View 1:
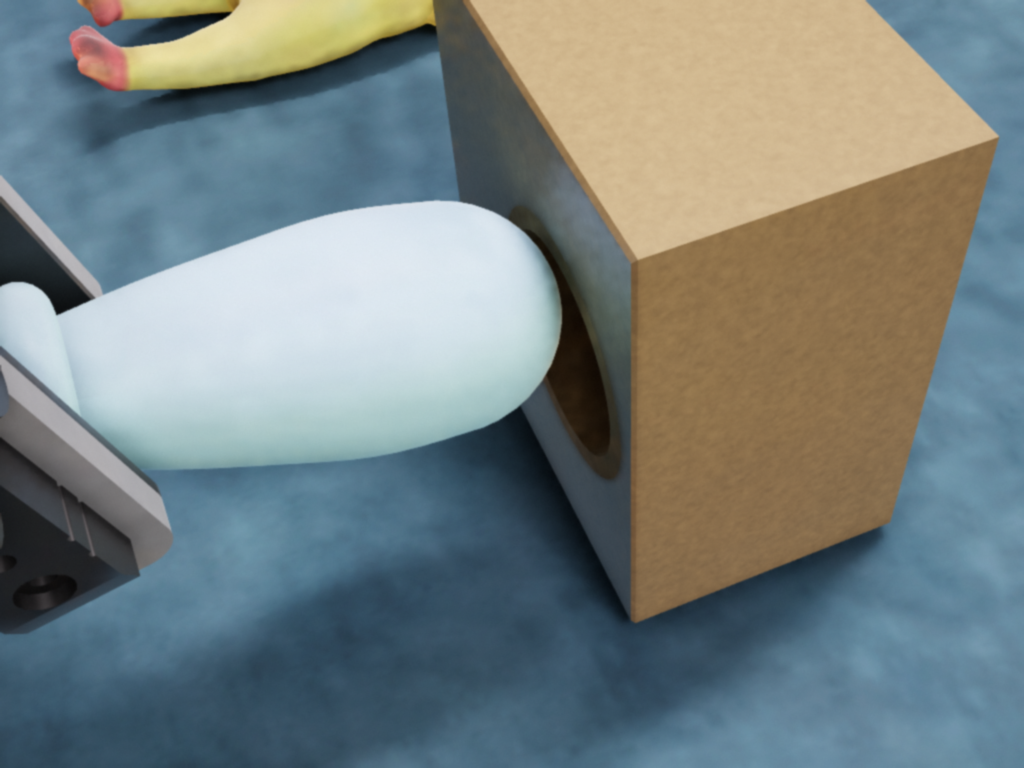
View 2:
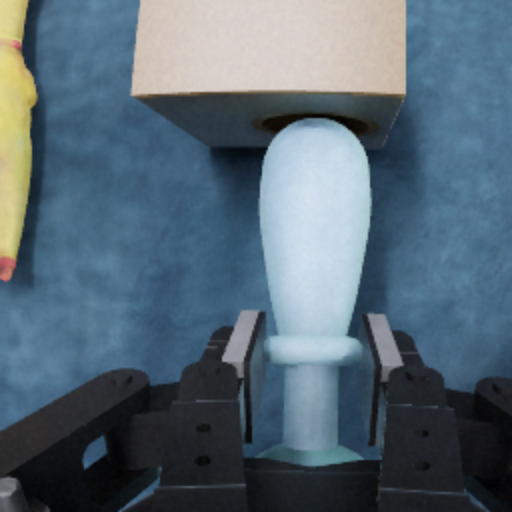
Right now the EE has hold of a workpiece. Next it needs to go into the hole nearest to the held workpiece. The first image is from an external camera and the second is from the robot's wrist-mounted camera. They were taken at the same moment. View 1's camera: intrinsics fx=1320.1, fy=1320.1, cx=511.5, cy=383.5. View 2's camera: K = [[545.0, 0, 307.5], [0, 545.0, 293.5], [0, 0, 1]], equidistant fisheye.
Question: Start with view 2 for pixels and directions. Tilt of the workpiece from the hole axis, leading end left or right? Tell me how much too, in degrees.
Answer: Left, 1°
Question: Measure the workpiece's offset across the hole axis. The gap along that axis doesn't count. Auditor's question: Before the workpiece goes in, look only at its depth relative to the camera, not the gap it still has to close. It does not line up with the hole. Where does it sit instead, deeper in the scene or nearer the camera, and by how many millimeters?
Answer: Nearer the camera, 11.8 mm
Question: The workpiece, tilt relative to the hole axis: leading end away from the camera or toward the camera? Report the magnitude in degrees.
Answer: Away, 12°
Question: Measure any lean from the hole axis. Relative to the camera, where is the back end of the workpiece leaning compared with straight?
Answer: Toward the camera
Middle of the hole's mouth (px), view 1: (560, 343)
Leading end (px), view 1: (550, 296)
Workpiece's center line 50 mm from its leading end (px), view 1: (179, 372)
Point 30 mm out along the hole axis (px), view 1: (361, 413)
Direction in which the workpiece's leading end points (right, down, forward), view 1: [0.91, -0.21, 0.35]
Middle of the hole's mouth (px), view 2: (315, 125)
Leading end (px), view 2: (316, 122)
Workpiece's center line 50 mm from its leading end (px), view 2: (313, 290)
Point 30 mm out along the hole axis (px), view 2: (312, 219)
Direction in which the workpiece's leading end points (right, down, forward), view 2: [0.02, -0.99, 0.11]
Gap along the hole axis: 1.5 mm
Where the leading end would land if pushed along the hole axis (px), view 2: (316, 117)
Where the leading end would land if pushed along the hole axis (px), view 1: (560, 292)
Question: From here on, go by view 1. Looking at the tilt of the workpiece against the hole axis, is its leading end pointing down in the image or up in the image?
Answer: Down
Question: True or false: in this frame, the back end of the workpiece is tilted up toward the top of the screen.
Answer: True
